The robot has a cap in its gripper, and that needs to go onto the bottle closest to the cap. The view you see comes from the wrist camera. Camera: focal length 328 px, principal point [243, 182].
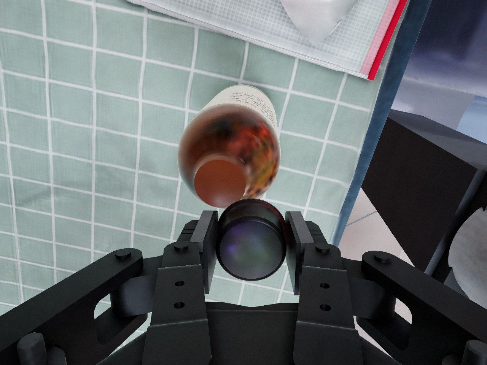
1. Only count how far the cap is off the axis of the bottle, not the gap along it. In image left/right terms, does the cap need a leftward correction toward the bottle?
Yes
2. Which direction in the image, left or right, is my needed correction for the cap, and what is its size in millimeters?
Left, 19.8 mm
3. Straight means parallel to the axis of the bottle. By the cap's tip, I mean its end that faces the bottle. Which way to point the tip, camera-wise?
Toward the camera.
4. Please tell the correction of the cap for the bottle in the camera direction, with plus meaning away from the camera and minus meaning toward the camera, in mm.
-14.9 mm
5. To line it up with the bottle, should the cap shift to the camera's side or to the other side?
the camera's side
